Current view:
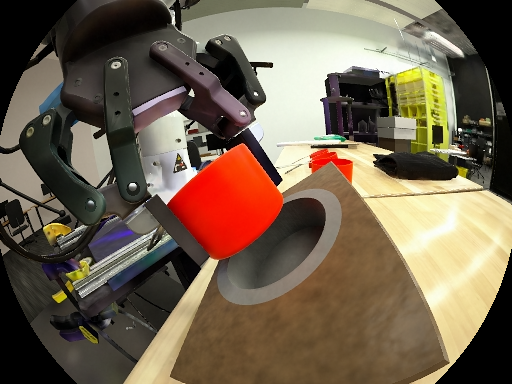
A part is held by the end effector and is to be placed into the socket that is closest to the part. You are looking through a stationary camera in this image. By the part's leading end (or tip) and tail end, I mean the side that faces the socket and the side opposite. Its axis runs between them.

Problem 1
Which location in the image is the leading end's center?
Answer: (247, 227)
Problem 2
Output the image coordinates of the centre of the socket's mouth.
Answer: (271, 237)
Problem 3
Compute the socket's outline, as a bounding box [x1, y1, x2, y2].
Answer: [227, 197, 325, 289]
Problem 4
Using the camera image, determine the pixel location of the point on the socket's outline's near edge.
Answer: (300, 264)
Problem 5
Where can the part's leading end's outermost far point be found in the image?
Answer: (241, 219)
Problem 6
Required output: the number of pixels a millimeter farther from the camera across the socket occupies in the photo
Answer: 1.0
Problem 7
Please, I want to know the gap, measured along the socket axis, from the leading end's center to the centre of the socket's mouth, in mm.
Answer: 4.4
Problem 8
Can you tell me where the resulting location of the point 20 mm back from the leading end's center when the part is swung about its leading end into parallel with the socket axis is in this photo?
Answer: (222, 200)
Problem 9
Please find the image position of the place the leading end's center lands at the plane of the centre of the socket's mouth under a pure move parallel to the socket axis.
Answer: (252, 233)
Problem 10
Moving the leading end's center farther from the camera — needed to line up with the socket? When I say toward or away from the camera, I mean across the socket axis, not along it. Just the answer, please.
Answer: No
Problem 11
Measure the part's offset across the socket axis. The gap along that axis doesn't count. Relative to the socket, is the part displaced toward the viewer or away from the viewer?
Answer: Away from the viewer
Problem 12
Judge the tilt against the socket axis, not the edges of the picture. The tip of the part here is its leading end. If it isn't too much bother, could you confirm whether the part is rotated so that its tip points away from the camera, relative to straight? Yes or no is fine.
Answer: No
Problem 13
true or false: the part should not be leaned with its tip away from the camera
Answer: false
